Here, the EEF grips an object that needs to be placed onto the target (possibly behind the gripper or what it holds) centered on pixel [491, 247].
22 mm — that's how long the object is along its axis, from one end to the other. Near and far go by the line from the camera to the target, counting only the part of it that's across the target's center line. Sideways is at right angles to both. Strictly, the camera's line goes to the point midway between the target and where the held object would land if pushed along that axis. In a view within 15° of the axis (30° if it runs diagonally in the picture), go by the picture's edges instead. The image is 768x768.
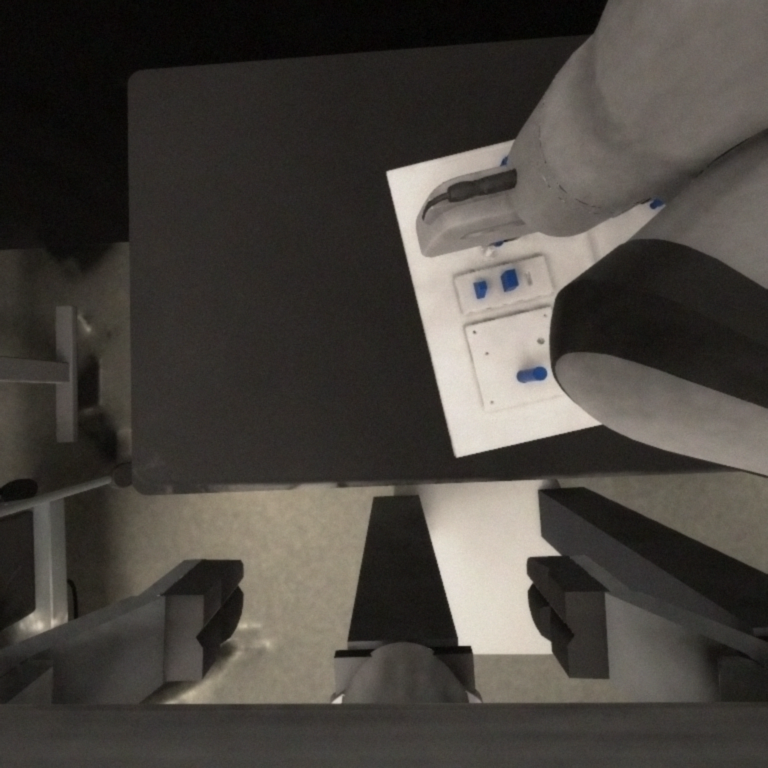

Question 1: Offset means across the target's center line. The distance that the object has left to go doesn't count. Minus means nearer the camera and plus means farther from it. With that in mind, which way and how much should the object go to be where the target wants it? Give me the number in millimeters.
+4.7 mm

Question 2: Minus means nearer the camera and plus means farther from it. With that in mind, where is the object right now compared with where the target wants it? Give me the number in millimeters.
-4.7 mm

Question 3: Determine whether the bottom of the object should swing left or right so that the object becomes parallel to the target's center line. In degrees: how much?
Hard to tell from this view: somewhere between 35.0° left and 0.0°. A closer look or another angle would help.

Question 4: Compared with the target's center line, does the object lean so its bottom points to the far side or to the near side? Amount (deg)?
Unclear from this view: probably between 14.0° to the near side and 21.0° to the far side. I'd look again from closer, or from another side.

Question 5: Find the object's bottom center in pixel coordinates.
x=497, y=241

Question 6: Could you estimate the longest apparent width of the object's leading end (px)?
12

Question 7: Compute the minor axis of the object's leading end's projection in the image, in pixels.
10

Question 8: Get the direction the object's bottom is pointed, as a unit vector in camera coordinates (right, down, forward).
[0.06, 0.19, 0.98]

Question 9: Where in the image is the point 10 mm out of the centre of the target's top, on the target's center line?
x=494, y=243

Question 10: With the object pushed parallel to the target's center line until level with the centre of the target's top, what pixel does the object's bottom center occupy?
x=490, y=251
